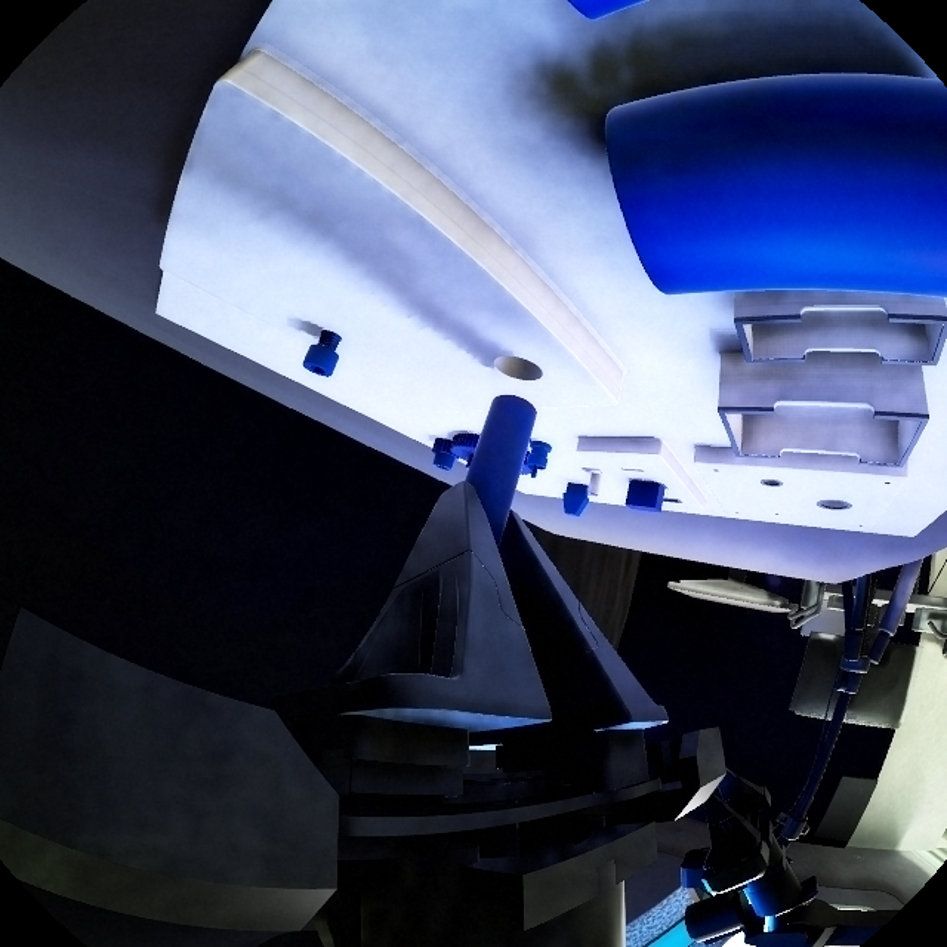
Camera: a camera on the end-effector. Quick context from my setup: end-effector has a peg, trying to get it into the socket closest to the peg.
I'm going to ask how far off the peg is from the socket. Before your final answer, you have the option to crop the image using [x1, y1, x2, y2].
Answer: [360, 310, 590, 540]
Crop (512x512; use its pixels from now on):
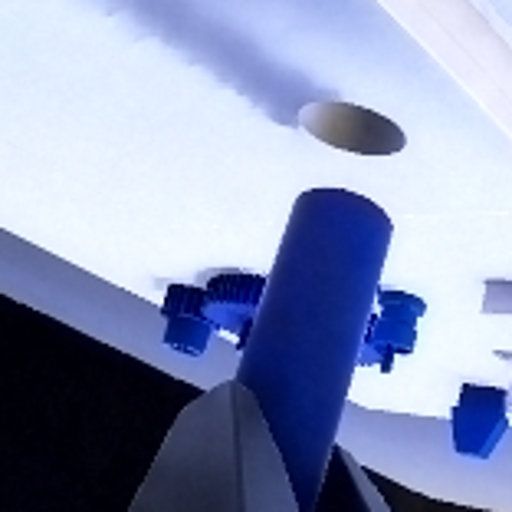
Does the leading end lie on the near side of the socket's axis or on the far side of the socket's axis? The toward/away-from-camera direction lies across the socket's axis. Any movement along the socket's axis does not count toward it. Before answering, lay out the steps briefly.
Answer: Leading end at [343, 215], socket at [351, 130]
Gap along the axis ≈ 12.6 mm
Pushed straight in, it lands at [362, 143]
Its miss has a component of 9.7 px to the far side
Scale that way ≈ 2.76 px/mm
Offset = 9.7 / 2.76 = 3.5 mm
Answer: far side
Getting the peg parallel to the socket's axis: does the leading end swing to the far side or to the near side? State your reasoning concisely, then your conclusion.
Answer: If it were straight, the peg would be seen about 70° from end-on
It's seen about 59° from end-on
Its rear end leans 70 - 59 = 11° to the near side, so its leading end points to the far side
Answer: near side
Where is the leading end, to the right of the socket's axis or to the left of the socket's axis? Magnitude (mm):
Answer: right, 2.1 mm
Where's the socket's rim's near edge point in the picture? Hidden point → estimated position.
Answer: [358, 105]
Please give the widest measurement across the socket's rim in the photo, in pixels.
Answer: 110 px
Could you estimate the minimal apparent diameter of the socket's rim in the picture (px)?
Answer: 47 px
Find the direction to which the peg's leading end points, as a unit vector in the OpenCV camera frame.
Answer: [0.29, -0.89, 0.36]
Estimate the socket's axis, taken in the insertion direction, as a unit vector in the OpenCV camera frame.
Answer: [0.27, -0.95, 0.18]
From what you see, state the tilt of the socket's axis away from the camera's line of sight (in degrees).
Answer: 64 deg
